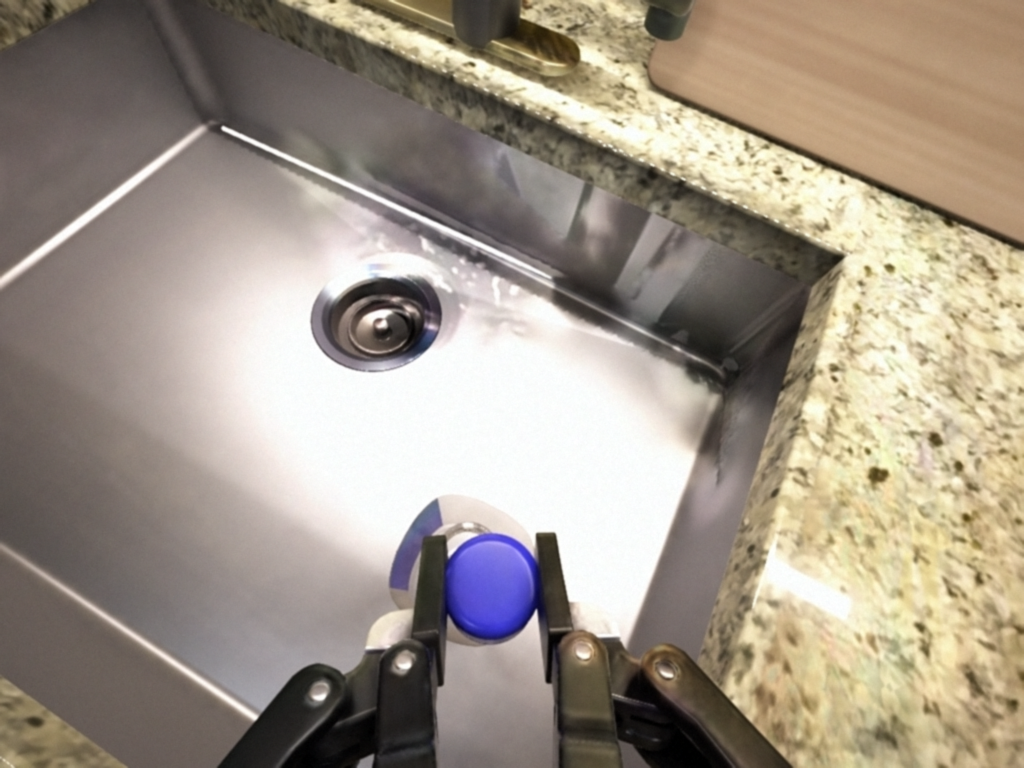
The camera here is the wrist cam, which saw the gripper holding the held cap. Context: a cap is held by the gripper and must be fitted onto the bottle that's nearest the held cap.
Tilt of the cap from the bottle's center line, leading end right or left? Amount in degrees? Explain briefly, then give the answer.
Leading end at (491, 594)
20 mm back along its center line: (491, 582)
If it were straight, that would be at (495, 593)
The difference has a component of 3.5 px left
At about 3.34 px/mm, that's 3.5 / 3.34 = 1.0 mm
Its tail end leans asin(1.0 / 20) = 3° that way, so its leading end points right
Answer: right, 3°
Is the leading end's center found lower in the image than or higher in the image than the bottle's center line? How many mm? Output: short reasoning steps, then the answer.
Leading end at (491, 594), bottle at (468, 555)
Gap along the axis ≈ 21.2 mm
Pushed straight on, it lands at (487, 595)
Its miss has a component of 39.6 px down in the image
Scale that way ≈ 2.82 px/mm
Offset = 39.6 / 2.82 = 14.0 mm
Answer: lower, 14.0 mm
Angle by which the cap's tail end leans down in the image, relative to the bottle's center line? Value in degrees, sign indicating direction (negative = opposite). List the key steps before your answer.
Leading end at (491, 594)
20 mm back along its center line: (491, 582)
If it were straight, that would be at (495, 593)
The difference has a component of 10.9 px up in the image
At about 3.64 px/mm, that's 10.9 / 3.64 = 3.0 mm
Its tail end leans asin(3.0 / 20) = 9° that way, so its leading end points down in the image
Answer: -9
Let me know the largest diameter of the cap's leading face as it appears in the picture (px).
96 px
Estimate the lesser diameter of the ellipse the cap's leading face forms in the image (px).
89 px
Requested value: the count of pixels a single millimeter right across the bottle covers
2.6
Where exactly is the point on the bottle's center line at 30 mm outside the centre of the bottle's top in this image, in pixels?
(469, 547)
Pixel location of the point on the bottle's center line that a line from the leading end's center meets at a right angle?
(468, 550)
